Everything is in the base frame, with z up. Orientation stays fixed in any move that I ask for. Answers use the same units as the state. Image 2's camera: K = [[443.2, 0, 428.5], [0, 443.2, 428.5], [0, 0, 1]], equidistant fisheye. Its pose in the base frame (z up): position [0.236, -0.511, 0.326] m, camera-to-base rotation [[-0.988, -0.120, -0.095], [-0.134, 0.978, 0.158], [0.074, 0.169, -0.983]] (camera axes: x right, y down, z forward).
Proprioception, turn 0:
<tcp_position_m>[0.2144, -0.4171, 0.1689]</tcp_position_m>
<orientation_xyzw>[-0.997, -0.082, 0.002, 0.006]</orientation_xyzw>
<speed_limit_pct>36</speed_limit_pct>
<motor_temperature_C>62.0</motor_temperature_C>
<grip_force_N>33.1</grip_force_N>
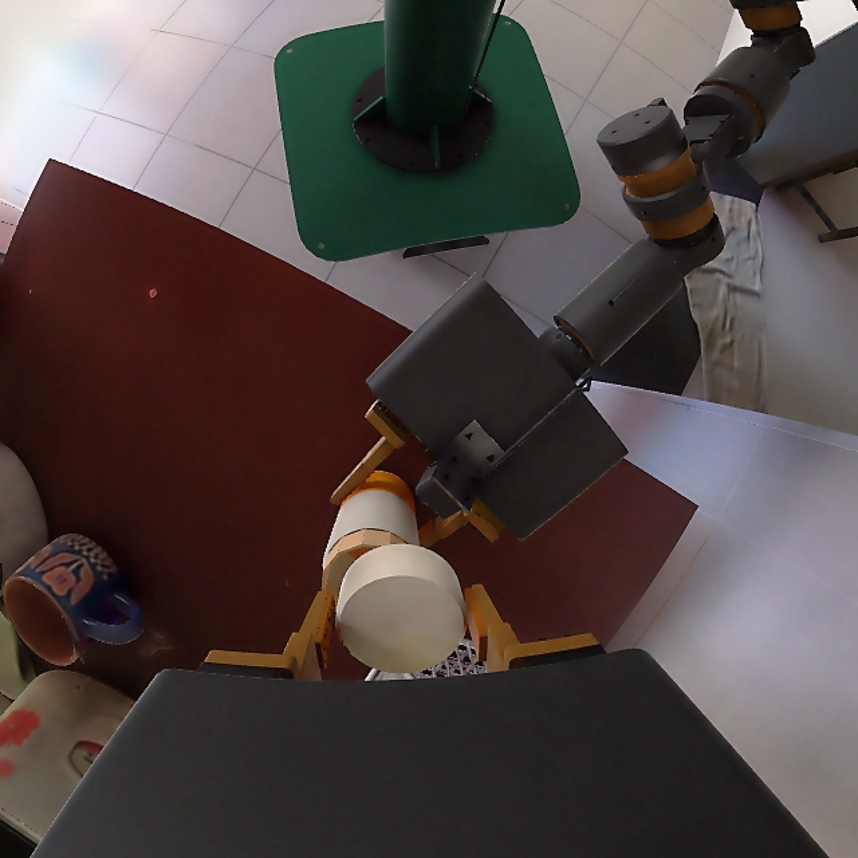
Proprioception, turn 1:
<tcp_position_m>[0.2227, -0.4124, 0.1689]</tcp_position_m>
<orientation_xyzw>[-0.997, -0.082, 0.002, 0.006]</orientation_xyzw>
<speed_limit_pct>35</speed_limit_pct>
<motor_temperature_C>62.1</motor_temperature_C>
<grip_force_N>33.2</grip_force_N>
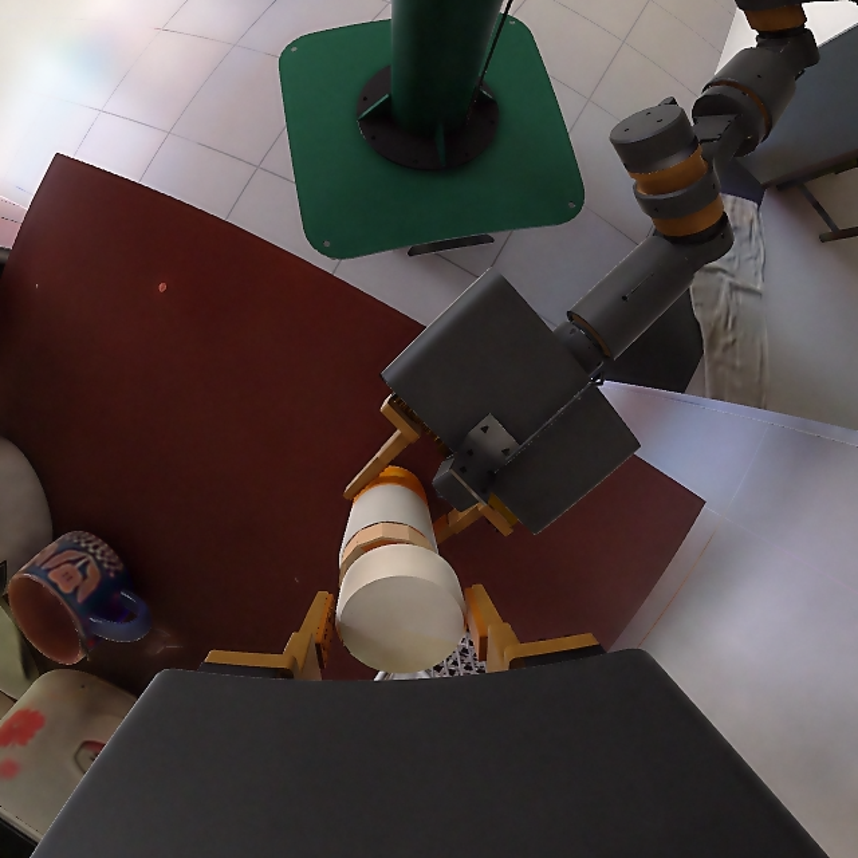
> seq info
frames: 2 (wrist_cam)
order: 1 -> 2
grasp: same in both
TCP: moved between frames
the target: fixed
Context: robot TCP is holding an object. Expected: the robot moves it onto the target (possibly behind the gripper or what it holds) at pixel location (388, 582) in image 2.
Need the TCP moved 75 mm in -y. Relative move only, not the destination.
[0.0000, -0.0750, 0.0000]
